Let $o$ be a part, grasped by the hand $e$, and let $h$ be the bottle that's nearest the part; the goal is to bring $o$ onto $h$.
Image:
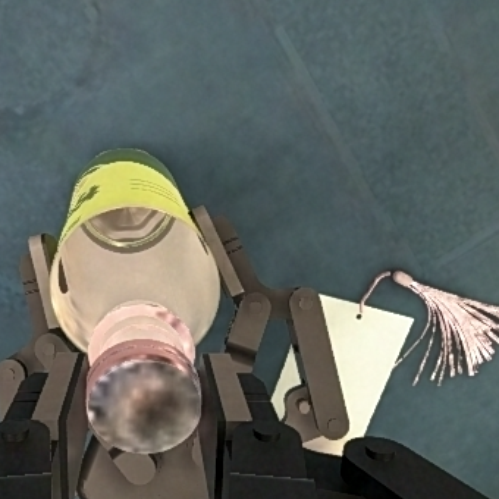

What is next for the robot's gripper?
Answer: Tilt the part's back end 5° closer to the camera, pivoting on its leading end. Move the part 3.9 mm farther from the camera. Then guide it straight on.
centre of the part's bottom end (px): (142, 389)
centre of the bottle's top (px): (142, 365)
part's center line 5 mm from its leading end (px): (142, 400)
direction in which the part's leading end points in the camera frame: [-0.03, -0.41, 0.91]
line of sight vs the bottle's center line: 25°
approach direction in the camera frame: [-0.02, -0.33, 0.94]
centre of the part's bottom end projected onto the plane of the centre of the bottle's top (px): (144, 352)
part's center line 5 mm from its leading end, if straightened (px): (142, 398)
